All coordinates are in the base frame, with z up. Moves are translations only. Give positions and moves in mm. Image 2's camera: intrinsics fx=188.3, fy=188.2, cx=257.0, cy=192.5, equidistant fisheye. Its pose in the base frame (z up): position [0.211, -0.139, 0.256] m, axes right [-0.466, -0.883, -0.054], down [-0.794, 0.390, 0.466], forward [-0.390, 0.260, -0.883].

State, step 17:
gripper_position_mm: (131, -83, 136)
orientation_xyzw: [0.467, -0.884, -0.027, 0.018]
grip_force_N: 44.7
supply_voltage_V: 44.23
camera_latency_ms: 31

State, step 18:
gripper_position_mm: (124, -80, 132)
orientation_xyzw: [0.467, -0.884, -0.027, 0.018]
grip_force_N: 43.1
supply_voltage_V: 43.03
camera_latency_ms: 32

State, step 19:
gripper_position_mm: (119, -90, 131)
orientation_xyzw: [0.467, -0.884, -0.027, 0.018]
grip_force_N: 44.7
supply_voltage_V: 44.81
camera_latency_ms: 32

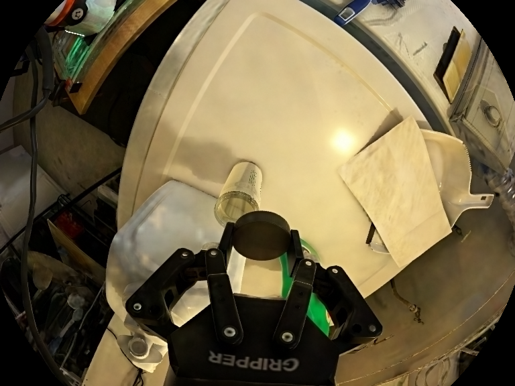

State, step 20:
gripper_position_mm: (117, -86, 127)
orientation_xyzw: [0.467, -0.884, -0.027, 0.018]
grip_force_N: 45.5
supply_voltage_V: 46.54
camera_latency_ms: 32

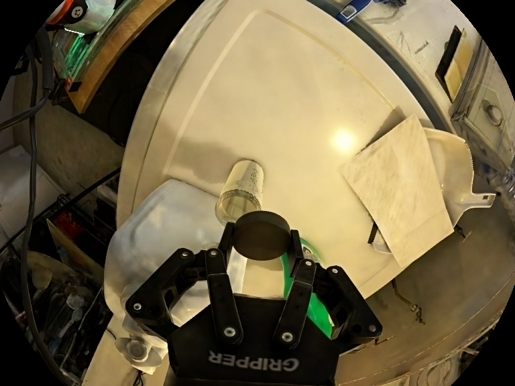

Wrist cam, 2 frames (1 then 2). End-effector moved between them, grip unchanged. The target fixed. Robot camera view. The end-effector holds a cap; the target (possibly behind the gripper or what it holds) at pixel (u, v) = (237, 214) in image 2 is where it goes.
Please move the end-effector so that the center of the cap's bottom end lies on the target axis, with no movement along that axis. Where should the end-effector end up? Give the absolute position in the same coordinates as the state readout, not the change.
(134, -67, 127)
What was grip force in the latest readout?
45.5 N
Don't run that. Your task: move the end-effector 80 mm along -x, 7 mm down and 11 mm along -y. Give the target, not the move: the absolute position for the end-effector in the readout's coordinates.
(37, -97, 120)
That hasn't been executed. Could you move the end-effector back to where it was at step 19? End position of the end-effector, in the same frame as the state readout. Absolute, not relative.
(119, -90, 131)
